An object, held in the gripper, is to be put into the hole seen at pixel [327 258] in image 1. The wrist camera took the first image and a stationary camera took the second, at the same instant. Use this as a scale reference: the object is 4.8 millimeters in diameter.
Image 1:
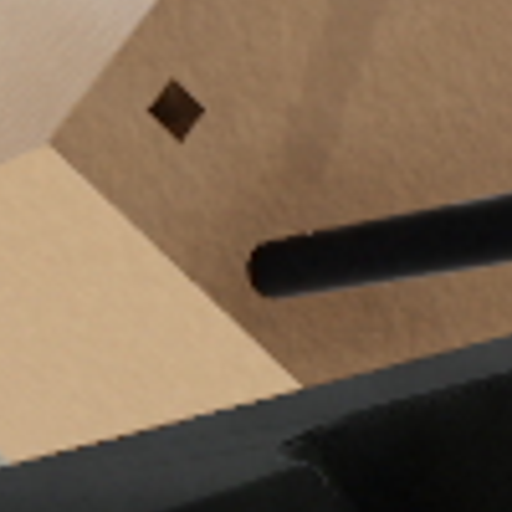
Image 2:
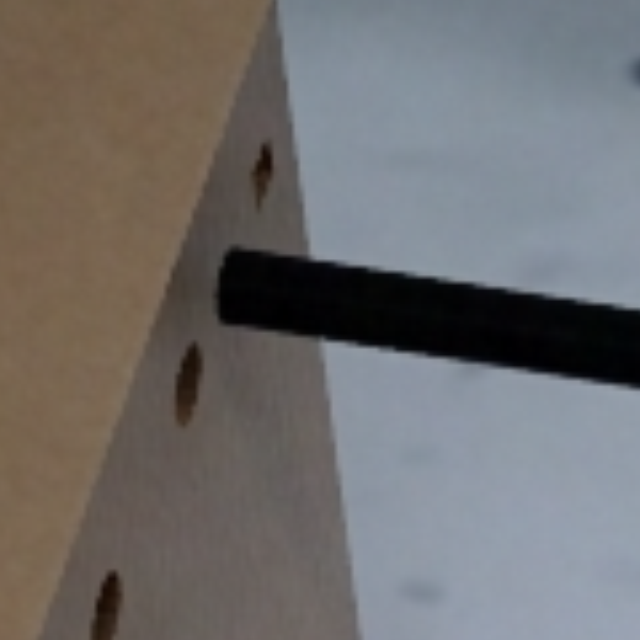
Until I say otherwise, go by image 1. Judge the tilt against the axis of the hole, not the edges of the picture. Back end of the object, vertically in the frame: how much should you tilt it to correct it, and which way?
3°, up
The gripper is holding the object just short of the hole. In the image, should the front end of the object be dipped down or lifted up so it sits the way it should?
down
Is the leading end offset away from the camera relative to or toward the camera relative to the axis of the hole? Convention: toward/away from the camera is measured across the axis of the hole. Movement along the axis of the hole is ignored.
toward
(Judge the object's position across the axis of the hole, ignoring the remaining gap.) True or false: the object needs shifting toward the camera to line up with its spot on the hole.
False
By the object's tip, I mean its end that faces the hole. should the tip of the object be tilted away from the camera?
no
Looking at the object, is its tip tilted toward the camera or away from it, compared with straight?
away
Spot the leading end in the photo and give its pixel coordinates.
(273, 270)
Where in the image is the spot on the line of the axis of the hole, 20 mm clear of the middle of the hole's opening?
(473, 217)
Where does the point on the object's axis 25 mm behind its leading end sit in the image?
(456, 237)
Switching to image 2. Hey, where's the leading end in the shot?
(229, 285)
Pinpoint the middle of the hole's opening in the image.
(187, 385)
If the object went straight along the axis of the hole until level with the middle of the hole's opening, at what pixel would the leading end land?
(195, 280)
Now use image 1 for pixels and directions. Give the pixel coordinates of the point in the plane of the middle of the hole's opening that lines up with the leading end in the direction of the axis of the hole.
(259, 274)
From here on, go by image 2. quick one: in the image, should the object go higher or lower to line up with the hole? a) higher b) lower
b
